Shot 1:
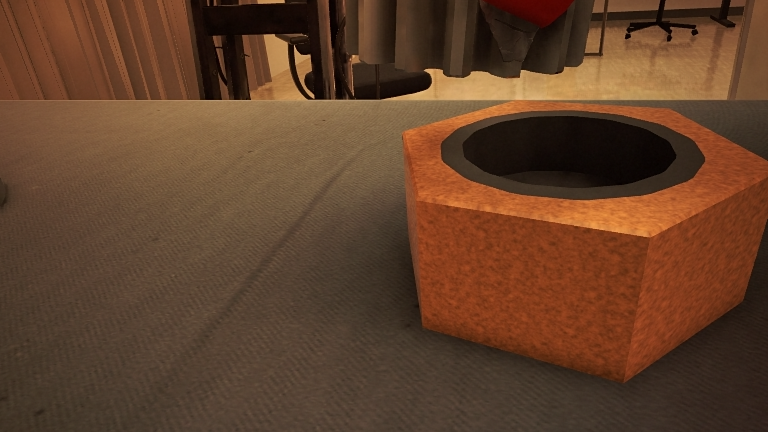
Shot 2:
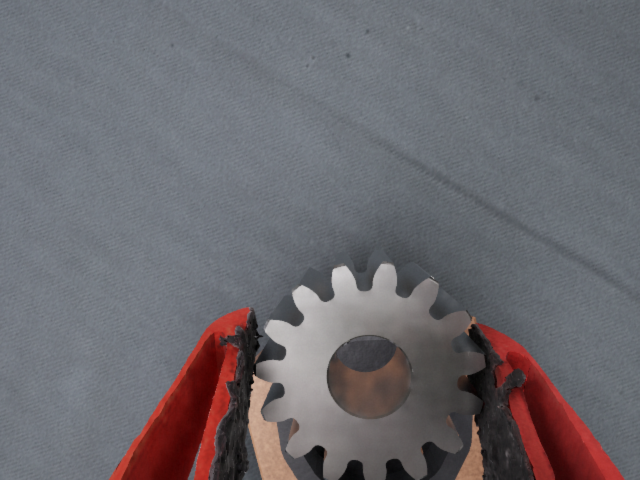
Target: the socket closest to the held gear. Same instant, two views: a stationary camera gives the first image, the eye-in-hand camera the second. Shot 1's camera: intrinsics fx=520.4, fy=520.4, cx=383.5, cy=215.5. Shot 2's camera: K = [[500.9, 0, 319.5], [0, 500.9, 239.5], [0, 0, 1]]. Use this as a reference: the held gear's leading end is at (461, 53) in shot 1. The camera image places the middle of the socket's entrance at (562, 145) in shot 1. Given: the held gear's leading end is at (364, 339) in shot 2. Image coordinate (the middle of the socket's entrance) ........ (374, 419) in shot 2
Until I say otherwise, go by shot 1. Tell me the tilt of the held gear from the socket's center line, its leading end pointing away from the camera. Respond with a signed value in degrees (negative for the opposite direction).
-1
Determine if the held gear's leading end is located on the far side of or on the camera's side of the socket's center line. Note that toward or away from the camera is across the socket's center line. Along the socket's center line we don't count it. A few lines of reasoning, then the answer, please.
Shot 1: leading end at (461, 53), socket at (562, 145)
Shot 2: leading end at (364, 339), socket at (374, 419)
Let g be the gap along the axis, d the offset away from shot 1's camera, and s the offset to the right in shot 1
s ≈ -20.6 mm
In shot 1 it looks 16.2 mm out along the axis: 0.94 g + 0.34 d + 0.03 s = 16.2
In shot 2 it looks 2.1 mm across the axis (right is positive): 0.73 d - 0.69 s = 2.1
Solving: g = 23.9 mm, d = -16.6 mm
Answer: Camera's side
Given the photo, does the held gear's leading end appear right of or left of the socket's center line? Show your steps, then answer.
Leading end at (461, 53), socket at (562, 145)
Gap along the axis ≈ 24.0 mm
Pushed straight in, it lands at (462, 173)
Its miss has a component of 99.1 px left
Scale that way ≈ 4.82 px/mm
Offset = 99.1 / 4.82 = 20.6 mm
Answer: Left
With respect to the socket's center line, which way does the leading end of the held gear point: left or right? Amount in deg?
5° left
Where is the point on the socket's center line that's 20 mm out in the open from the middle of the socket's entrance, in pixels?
(570, 53)
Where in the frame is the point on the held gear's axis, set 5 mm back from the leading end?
(464, 24)
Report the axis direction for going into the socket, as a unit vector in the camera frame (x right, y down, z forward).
[0.08, 0.88, 0.46]
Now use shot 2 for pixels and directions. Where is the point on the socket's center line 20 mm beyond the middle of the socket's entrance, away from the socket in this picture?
(380, 447)
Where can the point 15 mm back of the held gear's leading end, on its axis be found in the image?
(367, 359)
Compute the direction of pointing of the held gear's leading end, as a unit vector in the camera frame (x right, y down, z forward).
[0.06, -0.06, 1.00]
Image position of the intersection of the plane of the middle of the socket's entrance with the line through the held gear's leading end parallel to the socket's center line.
(359, 325)
